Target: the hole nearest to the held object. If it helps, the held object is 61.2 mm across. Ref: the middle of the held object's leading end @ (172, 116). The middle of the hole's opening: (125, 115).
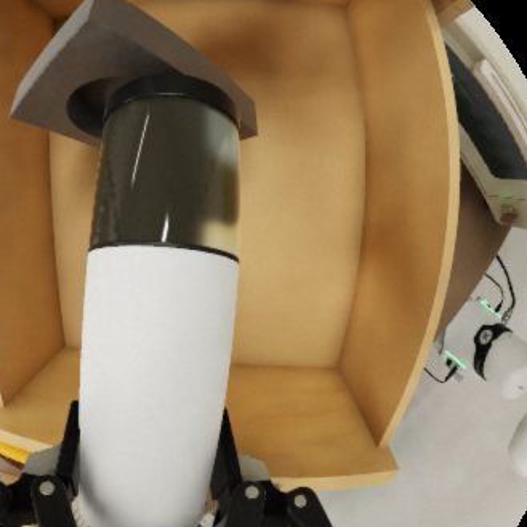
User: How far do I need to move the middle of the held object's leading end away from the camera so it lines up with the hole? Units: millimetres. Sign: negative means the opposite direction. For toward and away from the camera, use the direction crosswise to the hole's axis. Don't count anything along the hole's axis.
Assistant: 17

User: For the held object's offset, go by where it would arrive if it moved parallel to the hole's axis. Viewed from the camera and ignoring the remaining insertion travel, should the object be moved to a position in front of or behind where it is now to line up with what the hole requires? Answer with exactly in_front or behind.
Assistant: behind

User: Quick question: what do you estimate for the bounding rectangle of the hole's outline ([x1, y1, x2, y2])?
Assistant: [66, 76, 184, 143]

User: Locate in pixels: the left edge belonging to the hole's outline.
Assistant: (67, 113)

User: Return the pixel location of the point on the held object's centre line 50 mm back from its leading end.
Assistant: (166, 216)

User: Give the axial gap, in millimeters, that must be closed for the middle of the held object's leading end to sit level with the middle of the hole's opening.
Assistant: 10 mm

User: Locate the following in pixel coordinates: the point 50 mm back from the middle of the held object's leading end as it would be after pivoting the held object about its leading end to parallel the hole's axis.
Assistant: (165, 216)

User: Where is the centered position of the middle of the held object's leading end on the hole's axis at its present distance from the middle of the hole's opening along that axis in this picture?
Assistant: (122, 131)

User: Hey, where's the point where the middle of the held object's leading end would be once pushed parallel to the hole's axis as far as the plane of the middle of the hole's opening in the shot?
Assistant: (173, 99)
